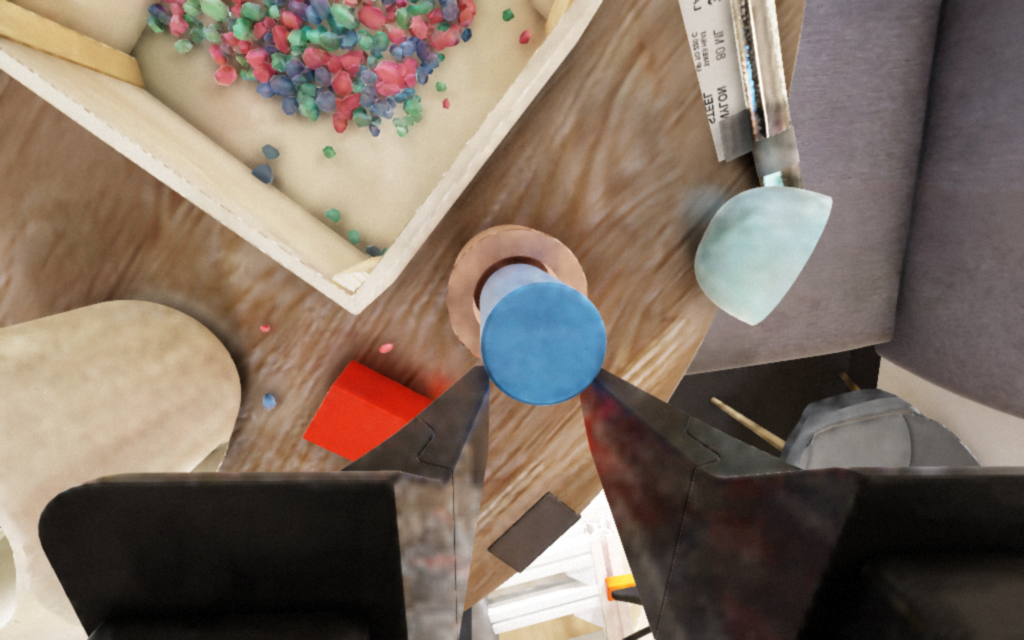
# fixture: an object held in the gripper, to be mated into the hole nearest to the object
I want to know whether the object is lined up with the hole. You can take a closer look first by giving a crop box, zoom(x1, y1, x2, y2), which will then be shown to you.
zoom(440, 190, 670, 420)
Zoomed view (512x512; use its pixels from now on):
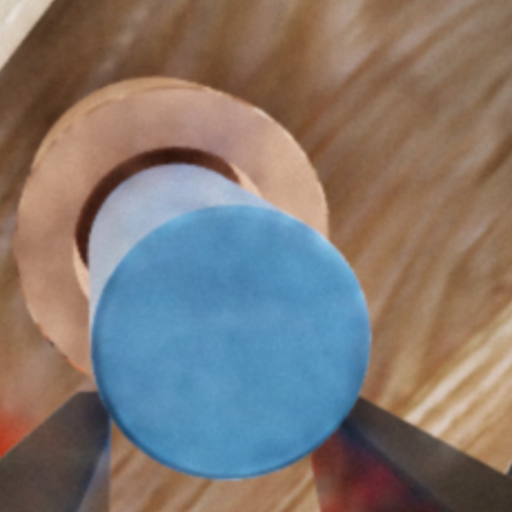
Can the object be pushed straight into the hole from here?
Not yet. Swing the object's rear end 3° down in the image, pivoting on its leading end. Then slide it straight in.
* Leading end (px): (176, 252)
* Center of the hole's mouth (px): (174, 248)
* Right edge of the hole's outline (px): (274, 246)
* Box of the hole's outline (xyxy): [73, 147, 273, 344]
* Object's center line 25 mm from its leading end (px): (194, 280)
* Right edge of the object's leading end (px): (263, 250)
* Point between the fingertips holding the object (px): (197, 434)
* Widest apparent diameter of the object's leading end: 176 px
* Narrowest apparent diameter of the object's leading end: 172 px
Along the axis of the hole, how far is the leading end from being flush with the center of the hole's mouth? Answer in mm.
Unclear from nearly end-on: roughly 1 to 17 mm. A look from the side would help.
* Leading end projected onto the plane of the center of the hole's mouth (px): (173, 246)
